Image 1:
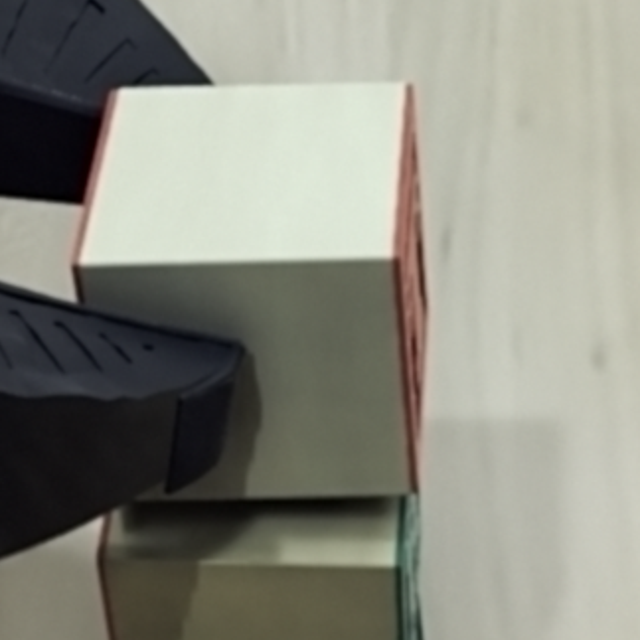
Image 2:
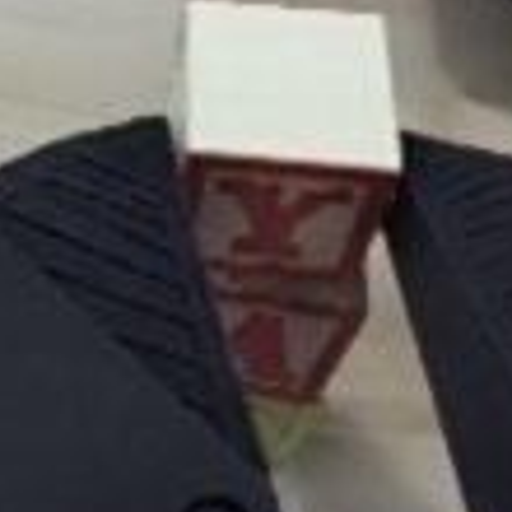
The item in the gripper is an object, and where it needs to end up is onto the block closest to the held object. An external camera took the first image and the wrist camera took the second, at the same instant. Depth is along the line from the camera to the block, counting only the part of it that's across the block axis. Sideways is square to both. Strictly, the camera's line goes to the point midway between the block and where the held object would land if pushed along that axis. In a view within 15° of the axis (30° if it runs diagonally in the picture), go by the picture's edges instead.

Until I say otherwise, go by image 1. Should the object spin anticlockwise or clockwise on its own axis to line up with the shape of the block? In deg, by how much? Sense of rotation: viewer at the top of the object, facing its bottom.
Clockwise, 1°
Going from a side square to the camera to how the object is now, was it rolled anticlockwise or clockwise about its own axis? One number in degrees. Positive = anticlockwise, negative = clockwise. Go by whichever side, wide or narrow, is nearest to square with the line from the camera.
-9
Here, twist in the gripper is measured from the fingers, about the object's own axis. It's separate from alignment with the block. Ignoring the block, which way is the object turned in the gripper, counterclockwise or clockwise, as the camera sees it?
It's turned clockwise in the gripper.
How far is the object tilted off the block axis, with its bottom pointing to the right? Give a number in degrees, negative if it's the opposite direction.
2
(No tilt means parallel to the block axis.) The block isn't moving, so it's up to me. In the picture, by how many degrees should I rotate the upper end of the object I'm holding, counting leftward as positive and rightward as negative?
-2°
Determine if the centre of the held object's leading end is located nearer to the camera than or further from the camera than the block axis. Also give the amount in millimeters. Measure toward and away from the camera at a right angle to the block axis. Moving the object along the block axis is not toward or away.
Further, 3.8 mm
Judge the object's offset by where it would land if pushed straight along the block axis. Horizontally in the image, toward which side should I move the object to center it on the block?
The left.
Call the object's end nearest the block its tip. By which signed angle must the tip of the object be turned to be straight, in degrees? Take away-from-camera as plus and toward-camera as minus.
+7°
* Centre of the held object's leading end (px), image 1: (277, 403)
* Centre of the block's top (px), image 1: (262, 452)
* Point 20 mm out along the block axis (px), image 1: (249, 311)
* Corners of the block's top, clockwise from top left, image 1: (131, 346), (418, 353), (403, 567), (93, 559)
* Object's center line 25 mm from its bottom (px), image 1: (253, 203)
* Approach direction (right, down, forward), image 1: [-0.01, 0.70, 0.72]
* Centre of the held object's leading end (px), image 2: (254, 196)
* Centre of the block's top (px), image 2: (274, 219)
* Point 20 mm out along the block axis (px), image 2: (312, 139)
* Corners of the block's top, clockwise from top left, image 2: (184, 131), (357, 161), (372, 314), (182, 282)
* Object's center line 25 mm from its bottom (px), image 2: (284, 96)
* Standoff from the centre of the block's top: 3.1 mm
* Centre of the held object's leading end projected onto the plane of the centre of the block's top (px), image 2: (249, 208)
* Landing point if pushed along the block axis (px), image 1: (278, 424)
